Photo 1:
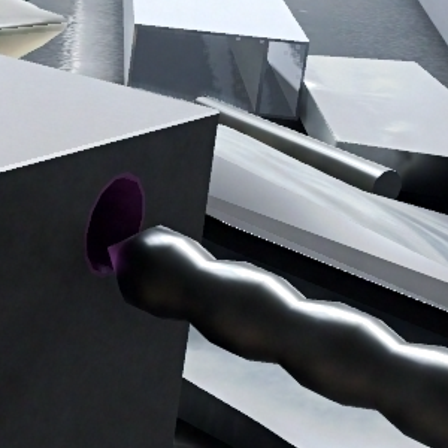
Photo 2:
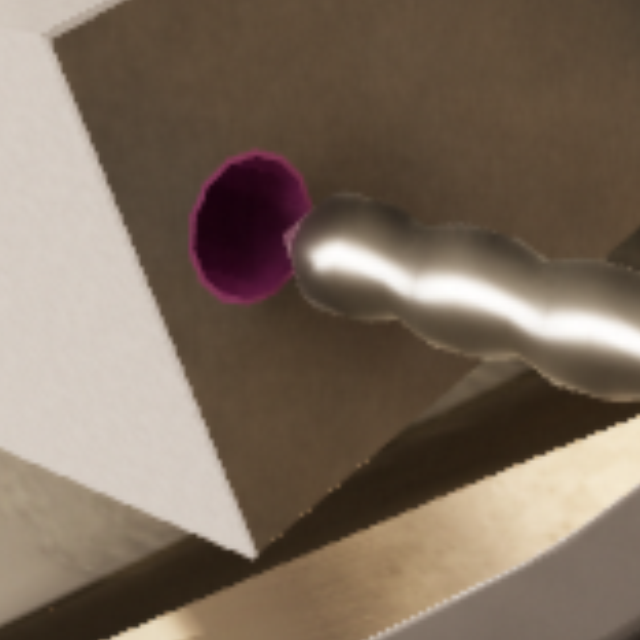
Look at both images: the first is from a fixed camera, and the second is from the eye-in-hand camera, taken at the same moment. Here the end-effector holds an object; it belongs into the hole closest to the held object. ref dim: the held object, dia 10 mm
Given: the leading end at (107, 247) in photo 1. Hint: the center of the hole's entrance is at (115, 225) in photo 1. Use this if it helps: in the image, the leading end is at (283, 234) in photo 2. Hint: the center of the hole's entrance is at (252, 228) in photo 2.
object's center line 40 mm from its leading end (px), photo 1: (410, 384)
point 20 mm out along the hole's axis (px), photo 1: (264, 272)
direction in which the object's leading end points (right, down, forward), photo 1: [-0.72, -0.31, 0.62]
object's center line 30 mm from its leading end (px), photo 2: (579, 322)
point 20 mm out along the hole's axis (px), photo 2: (429, 275)
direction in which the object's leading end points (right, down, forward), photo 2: [-0.84, -0.25, 0.48]
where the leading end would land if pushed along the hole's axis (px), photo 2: (279, 233)
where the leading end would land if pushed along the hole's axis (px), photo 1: (104, 246)
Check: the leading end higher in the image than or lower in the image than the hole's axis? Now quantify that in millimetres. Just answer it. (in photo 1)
lower, 3 mm
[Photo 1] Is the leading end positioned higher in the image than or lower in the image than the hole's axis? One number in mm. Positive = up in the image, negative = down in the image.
-3
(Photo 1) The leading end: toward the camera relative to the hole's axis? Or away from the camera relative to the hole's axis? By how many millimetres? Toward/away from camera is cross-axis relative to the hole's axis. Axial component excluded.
toward, 1 mm
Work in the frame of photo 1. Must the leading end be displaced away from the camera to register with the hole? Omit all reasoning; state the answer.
yes
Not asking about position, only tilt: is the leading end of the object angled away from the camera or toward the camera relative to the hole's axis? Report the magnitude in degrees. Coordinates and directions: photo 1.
away, 3.1°
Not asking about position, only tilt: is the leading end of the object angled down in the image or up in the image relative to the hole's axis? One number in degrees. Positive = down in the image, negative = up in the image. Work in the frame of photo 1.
-5.0
